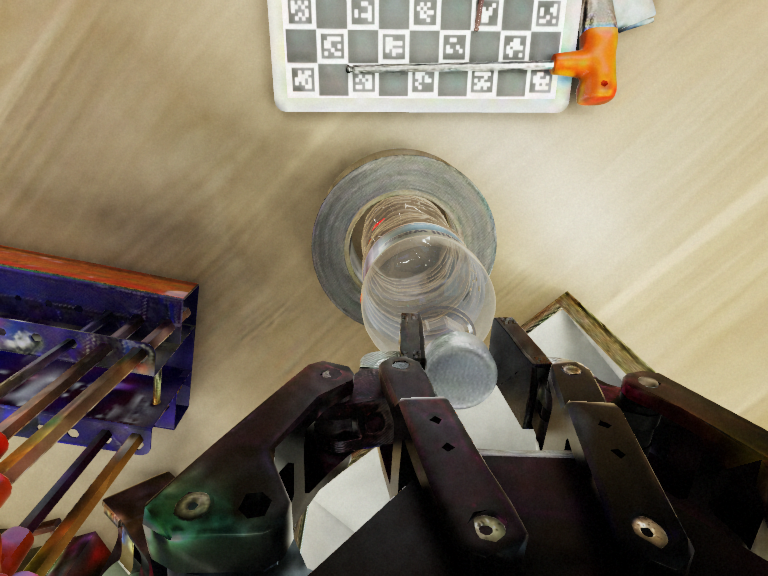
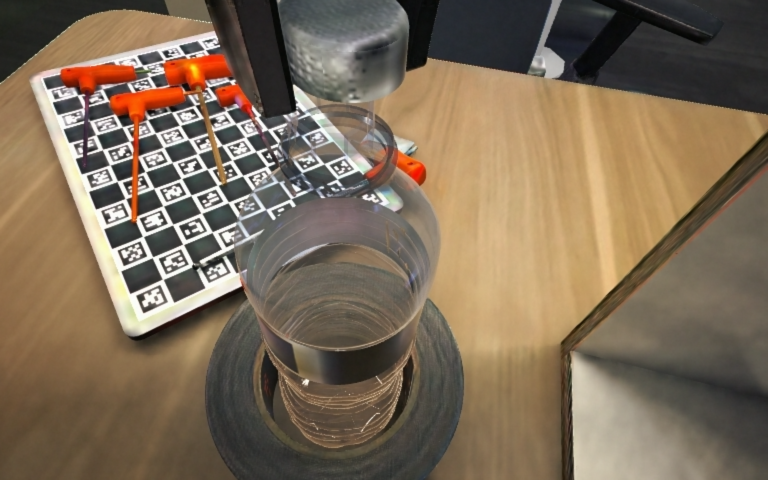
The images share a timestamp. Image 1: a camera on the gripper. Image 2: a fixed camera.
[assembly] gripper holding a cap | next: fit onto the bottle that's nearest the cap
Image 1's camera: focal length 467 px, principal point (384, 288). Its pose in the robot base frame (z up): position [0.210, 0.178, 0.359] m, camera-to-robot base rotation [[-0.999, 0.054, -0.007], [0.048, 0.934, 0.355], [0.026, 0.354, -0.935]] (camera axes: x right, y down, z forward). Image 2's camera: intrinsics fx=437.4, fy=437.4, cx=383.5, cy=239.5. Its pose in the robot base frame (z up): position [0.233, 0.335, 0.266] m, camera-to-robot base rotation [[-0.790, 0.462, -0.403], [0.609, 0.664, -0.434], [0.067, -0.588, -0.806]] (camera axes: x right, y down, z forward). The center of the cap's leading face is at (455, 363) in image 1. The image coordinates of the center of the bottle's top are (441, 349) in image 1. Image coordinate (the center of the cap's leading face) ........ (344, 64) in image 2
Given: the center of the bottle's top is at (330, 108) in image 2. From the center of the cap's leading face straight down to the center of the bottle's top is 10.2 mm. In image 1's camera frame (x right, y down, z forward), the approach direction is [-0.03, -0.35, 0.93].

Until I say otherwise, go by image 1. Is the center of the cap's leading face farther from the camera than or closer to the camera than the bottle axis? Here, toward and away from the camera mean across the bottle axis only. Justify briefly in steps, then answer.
Image 1: leading end at (455, 363), bottle at (441, 349)
Image 2: leading end at (344, 64), bottle at (330, 108)
Let g be the gap along the axis, d the offset away from image 1's camera, and s the offset to the right in image 1
s ≈ 3.2 mm
In image 1 it looks 6.3 mm out along the axis: 0.49 g + 0.87 d - 0.02 s = 6.3
In image 2 it looks 9.0 mm out along the axis: 0.8 g - 0.41 d + 0.45 s = 9.0
Solving: g = 10.2 mm, d = 1.5 mm
Final answer: Farther

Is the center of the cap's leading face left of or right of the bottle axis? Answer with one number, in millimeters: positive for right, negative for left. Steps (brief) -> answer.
Leading end at (455, 363), bottle at (441, 349)
Gap along the axis ≈ 10.2 mm
Pushed straight on, it lands at (451, 350)
Its miss has a component of 8.6 px right
Scale that way ≈ 2.64 px/mm
Offset = 8.6 / 2.64 = 3.3 mm
Final answer: +3.3

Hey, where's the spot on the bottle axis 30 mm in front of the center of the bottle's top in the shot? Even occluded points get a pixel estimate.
(455, 393)

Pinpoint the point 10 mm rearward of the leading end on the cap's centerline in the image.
(460, 379)

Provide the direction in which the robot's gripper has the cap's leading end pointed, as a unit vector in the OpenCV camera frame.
[-0.03, -0.38, 0.93]

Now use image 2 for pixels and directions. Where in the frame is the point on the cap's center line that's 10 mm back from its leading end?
(345, 17)

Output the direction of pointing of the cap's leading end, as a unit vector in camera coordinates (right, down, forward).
[-0.09, 0.57, 0.81]

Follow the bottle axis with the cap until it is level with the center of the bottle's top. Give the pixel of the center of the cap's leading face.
(345, 104)

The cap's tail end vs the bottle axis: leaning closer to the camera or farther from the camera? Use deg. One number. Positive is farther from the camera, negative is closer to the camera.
-1
